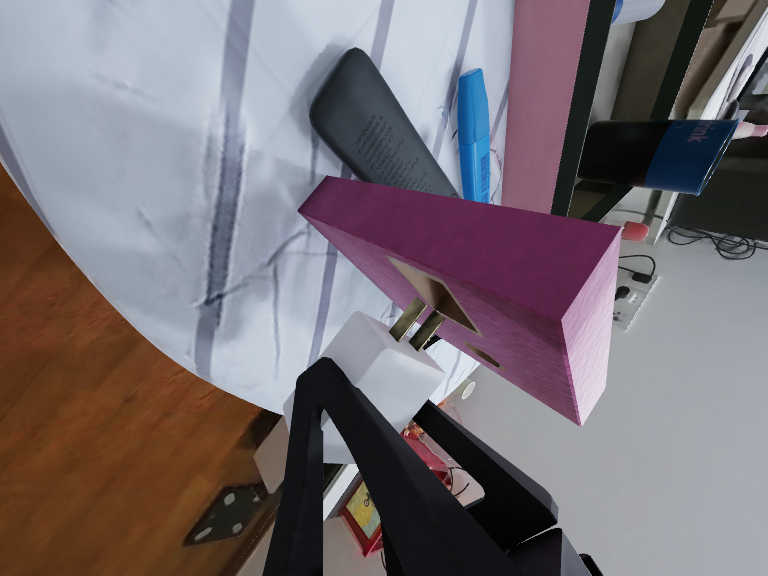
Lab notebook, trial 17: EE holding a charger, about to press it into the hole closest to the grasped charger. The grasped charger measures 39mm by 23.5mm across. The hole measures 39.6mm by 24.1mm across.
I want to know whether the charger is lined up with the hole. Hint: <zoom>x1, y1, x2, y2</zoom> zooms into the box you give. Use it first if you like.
<zoom>280, 200, 650, 570</zoom>
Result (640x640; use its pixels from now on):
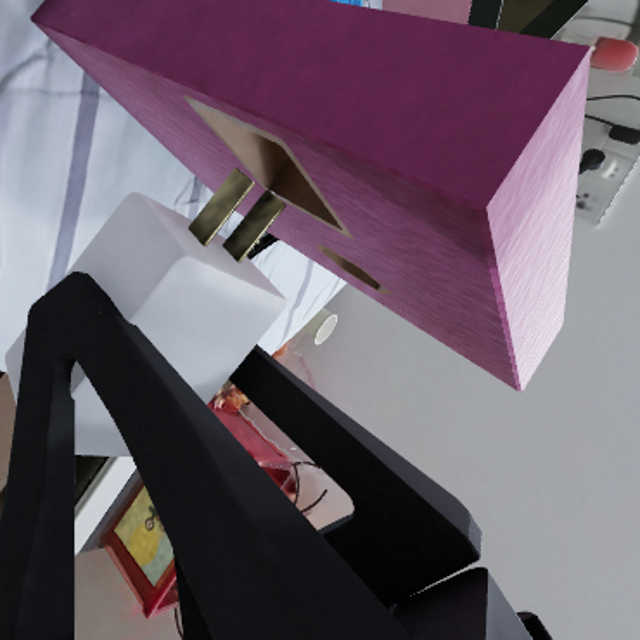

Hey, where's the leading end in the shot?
x=261, y=186

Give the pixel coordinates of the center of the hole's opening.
x=272, y=171

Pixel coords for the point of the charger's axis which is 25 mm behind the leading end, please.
x=191, y=275

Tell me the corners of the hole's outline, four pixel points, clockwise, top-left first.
x=194, y=105, x=281, y=145, x=344, y=231, x=267, y=189

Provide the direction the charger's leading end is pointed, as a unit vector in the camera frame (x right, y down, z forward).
[0.61, -0.79, -0.09]

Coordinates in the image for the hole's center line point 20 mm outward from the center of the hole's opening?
x=219, y=245

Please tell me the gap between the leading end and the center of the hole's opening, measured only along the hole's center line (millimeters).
4.5

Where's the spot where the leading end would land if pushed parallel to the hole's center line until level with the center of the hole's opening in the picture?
x=273, y=169

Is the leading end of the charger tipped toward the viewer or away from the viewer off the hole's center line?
Toward

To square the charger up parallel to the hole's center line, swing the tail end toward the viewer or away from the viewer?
Toward

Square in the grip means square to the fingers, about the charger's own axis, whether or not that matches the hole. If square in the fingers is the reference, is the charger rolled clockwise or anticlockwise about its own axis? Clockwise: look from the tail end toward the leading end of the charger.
Anticlockwise

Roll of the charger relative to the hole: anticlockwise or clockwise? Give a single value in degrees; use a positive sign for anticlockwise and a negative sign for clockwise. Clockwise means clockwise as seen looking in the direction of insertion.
4.6

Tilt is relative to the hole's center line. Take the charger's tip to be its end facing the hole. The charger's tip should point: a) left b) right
a

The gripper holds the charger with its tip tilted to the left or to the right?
The tip is tilted to the right.
